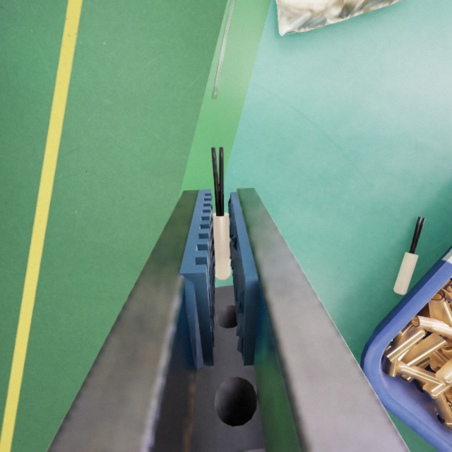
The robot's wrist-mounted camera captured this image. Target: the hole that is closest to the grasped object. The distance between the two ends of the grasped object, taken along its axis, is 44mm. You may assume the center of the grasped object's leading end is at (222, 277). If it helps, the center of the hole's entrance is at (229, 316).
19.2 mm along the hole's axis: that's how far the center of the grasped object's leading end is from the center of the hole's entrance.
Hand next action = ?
Tilt the grasped object's back end 7 degrees left and 4 degrees toward the camera, pivoting on its leading end. Then guide it straight in.

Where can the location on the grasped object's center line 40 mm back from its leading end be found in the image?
(217, 159)

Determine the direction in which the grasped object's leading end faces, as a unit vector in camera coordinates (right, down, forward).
[0.03, 0.95, 0.30]

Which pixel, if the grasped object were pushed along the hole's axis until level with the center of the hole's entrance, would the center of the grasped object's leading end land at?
(229, 317)
